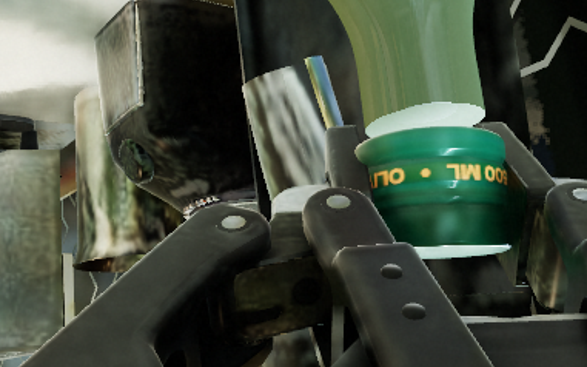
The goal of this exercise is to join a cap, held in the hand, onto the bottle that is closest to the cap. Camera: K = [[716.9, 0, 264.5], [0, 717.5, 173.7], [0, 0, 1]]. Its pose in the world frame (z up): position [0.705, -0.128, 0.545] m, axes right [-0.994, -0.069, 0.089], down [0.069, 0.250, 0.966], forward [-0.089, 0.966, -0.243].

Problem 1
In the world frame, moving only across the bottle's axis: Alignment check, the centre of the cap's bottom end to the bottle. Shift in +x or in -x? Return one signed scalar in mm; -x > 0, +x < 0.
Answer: 0.0
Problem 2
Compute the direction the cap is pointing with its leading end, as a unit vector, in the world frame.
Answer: [-0.06, -0.05, -1.00]
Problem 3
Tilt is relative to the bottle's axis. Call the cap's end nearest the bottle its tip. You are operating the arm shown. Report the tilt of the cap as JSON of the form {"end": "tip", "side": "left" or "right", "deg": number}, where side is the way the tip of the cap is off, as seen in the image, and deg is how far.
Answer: {"end": "tip", "side": "right", "deg": 4}
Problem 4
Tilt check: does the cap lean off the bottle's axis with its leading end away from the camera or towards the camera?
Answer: Towards
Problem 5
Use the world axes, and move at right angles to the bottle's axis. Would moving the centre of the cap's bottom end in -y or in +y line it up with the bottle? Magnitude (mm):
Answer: 0.3 mm -y
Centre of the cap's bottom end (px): (427, 143)
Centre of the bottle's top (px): (424, 123)
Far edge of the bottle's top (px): (426, 139)
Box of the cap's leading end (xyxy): [353, 124, 503, 159]
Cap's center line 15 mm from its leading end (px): (432, 213)
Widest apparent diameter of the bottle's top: 122 px
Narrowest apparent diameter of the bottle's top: 34 px
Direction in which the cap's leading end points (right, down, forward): [-0.02, -0.98, 0.20]
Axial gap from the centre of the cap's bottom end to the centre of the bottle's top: 4.4 mm
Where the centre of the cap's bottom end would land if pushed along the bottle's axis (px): (424, 124)
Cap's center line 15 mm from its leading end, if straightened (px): (437, 213)
